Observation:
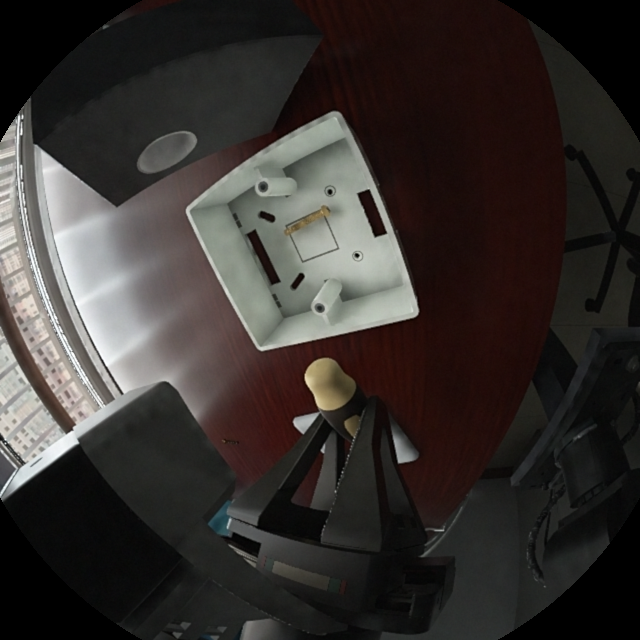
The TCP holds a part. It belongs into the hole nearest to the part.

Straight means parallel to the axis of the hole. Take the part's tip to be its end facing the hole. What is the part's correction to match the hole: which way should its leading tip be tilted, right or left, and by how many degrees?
Right, 3.8 degrees
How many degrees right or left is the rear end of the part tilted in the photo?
3.8° right.
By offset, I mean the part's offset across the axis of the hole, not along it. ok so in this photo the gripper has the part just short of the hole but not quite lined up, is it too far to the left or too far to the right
too far to the right
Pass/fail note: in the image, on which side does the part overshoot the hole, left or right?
Right
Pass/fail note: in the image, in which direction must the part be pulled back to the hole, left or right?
Left
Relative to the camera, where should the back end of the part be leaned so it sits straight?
Toward the camera
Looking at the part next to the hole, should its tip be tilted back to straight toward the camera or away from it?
Its tip should be tilted back away from the camera.
